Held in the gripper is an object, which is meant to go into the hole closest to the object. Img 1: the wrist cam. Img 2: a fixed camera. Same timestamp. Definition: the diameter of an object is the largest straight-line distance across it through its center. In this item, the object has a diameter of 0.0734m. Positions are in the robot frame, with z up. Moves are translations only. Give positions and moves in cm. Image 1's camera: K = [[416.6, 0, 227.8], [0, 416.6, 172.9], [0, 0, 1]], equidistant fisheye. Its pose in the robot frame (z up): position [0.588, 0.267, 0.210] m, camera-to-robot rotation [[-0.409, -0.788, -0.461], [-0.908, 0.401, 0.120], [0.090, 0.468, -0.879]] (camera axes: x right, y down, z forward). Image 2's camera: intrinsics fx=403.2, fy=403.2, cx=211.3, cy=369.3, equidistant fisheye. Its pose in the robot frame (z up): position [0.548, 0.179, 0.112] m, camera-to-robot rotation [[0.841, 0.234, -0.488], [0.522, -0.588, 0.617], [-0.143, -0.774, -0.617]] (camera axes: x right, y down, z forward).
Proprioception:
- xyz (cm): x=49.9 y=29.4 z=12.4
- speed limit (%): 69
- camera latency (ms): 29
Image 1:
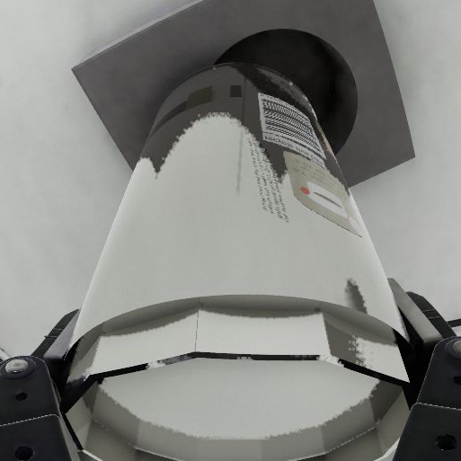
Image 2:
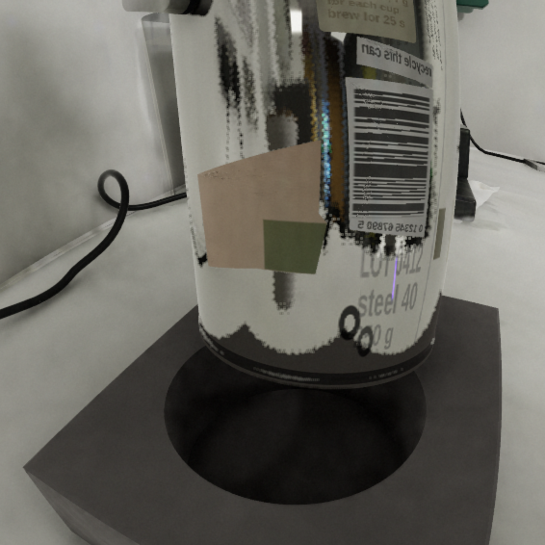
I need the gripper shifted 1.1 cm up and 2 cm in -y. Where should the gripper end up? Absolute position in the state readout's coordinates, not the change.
x=49.9 y=27.4 z=13.5
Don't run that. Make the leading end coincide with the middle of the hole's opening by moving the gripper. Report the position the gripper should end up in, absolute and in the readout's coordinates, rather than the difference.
x=50.1 y=27.0 z=11.5
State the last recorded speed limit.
69%
